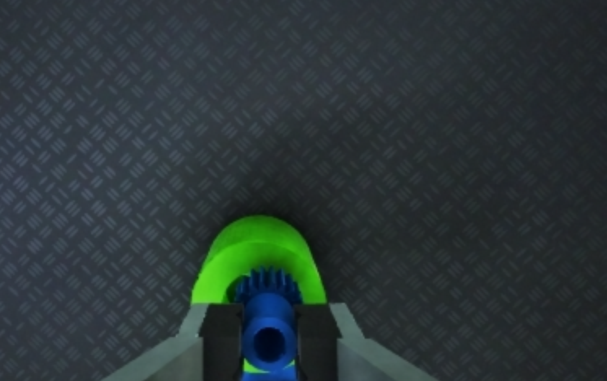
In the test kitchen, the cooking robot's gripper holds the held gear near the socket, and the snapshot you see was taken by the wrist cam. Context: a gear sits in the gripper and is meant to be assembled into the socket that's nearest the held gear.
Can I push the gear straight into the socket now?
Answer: No. Shift the gear 3.3 mm left and 7.8 mm away from the camera. Then push it straight in.
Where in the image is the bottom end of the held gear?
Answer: (267, 297)
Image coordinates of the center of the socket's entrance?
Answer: (258, 308)
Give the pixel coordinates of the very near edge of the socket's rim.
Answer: (258, 271)
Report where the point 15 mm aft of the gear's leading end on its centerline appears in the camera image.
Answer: (268, 330)
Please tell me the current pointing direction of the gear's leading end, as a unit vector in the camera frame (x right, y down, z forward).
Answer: [0.02, -0.03, 1.00]
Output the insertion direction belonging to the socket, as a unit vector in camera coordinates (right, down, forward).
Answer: [0.03, -0.04, 1.00]
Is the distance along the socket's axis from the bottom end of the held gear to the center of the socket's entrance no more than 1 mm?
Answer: No
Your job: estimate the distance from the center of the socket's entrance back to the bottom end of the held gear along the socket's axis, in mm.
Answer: 6.4
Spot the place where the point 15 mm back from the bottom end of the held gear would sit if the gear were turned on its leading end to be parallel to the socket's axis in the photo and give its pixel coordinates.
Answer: (268, 330)
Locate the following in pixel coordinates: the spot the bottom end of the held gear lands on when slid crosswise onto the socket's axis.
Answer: (258, 320)
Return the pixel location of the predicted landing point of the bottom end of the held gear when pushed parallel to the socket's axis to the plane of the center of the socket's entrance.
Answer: (267, 286)
